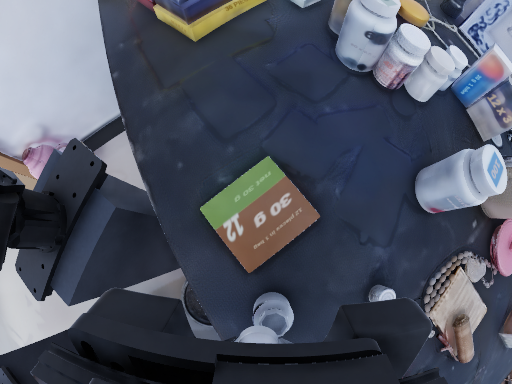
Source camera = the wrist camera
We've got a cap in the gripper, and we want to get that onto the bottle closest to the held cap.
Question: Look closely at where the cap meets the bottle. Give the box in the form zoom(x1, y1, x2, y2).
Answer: zoom(200, 284, 300, 384)
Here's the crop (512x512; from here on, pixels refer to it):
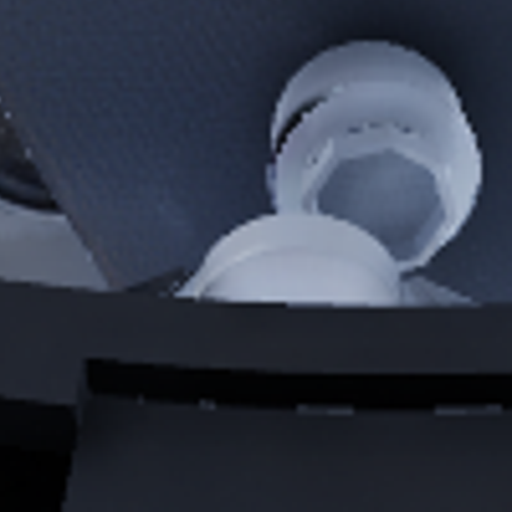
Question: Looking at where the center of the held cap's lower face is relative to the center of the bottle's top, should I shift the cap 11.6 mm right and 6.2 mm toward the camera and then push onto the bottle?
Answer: Not yet. Swing the cap's tail end 4° toward the camera, pivoting on its leading end. Then make that move, and guide it straight on.
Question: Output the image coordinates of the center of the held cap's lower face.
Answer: (299,297)
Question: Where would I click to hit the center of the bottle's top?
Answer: (380,210)
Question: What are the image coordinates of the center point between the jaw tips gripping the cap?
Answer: (289,299)
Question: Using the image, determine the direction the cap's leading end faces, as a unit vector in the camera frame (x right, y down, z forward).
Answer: [0.03, 0.11, 0.99]
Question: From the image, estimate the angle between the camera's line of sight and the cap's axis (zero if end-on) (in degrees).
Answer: 30°
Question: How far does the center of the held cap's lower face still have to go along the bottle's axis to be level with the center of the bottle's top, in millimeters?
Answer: 14.3 mm
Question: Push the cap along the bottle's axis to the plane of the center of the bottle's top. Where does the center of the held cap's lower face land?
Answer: (300,255)
